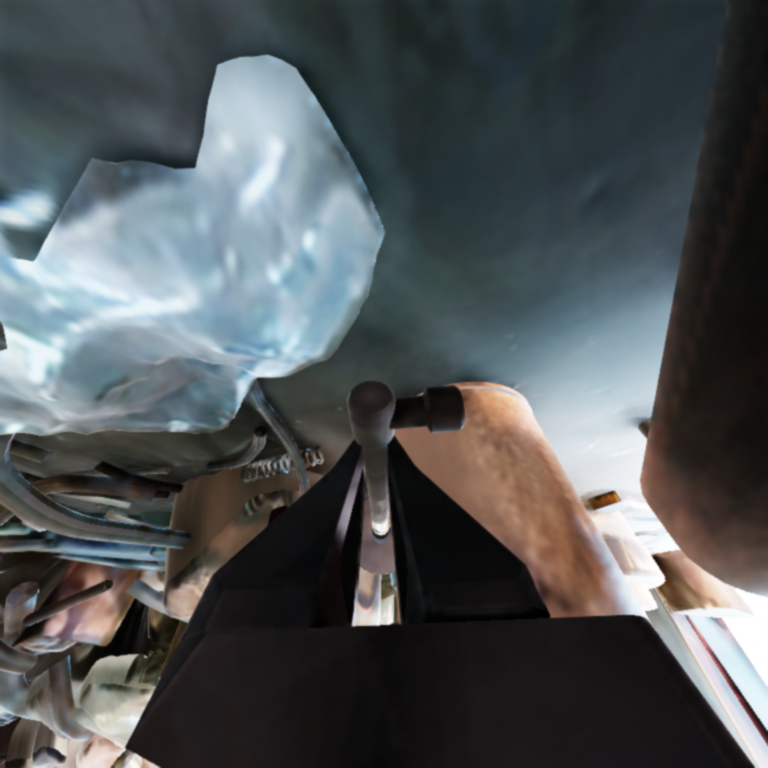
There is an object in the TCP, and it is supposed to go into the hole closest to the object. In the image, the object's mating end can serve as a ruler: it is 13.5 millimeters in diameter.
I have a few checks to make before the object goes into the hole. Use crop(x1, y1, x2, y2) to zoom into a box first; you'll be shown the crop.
crop(330, 470, 430, 570)
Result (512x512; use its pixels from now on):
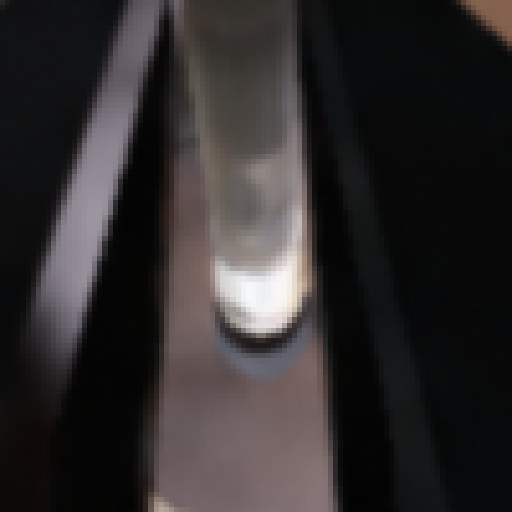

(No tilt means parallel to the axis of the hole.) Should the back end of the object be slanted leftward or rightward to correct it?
It should be slanted rightward.

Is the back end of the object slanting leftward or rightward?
It slants leftward.

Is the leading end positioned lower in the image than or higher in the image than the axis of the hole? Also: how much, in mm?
7.1 mm higher

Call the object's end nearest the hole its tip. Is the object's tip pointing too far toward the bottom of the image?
Yes

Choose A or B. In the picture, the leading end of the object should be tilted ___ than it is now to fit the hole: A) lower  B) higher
B

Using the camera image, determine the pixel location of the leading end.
[260, 287]

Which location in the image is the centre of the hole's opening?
[263, 317]

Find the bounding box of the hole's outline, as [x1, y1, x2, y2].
[211, 258, 315, 378]

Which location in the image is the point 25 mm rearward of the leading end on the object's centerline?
[256, 237]

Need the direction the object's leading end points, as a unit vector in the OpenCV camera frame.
[0.01, 0.69, 0.73]

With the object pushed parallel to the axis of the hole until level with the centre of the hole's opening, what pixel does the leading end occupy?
[256, 269]

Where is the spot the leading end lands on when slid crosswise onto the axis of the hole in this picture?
[268, 341]
